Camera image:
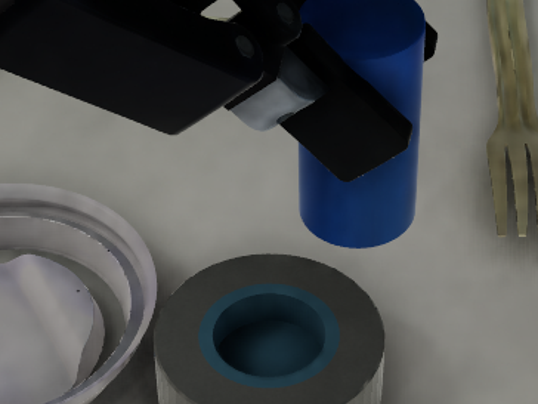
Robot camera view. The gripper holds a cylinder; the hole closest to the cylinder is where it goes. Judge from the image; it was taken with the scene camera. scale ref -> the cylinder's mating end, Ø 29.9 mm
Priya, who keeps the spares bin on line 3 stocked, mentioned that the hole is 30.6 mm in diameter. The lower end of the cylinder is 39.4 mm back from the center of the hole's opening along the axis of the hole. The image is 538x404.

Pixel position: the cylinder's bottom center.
(357, 208)

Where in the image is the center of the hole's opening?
(269, 334)

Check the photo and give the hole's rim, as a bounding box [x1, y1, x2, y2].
[212, 293, 325, 377]

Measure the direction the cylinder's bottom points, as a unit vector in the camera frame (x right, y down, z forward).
[0.02, 0.67, 0.74]

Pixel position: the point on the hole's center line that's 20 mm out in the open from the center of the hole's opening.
(268, 282)

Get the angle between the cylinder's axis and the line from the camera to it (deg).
47

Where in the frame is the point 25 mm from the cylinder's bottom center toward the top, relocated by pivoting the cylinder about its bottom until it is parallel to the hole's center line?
(360, 134)

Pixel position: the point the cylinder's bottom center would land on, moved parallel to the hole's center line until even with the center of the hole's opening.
(352, 313)

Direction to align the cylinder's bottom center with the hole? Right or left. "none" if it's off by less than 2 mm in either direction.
left

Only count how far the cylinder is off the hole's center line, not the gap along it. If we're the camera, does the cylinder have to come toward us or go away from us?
toward us

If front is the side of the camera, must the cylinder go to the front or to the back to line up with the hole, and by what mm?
To the front, 8.0 mm.

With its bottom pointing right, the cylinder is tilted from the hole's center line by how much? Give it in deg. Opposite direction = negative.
+1
